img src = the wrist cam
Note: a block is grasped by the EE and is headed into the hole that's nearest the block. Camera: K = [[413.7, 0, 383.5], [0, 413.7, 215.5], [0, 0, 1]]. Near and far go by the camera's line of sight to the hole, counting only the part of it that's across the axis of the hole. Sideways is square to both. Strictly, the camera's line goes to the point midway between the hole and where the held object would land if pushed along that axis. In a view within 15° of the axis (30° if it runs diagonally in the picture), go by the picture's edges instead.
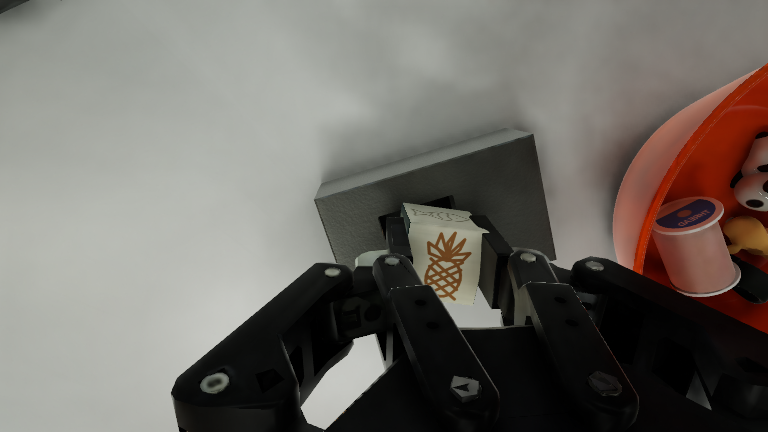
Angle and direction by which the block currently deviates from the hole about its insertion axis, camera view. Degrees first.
25° clockwise
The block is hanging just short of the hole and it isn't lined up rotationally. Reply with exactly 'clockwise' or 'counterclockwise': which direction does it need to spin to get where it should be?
counterclockwise
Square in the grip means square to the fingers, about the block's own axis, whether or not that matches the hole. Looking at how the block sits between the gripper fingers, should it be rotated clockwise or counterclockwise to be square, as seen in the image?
Counterclockwise
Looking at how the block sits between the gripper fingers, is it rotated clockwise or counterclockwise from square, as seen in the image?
Clockwise
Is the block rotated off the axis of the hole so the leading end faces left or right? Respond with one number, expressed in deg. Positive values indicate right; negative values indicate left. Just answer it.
0
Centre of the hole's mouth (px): (424, 241)
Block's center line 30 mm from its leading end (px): (442, 264)
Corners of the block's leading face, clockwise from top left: (401, 202), (469, 211), (456, 274), (391, 266)
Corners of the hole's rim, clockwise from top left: (377, 217), (452, 194), (470, 264), (398, 285)
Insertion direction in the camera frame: [-0.06, -0.28, 0.96]
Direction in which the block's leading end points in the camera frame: [-0.06, -0.26, 0.96]
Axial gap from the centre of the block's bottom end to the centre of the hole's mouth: 1.1 mm
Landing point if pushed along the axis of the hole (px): (429, 238)
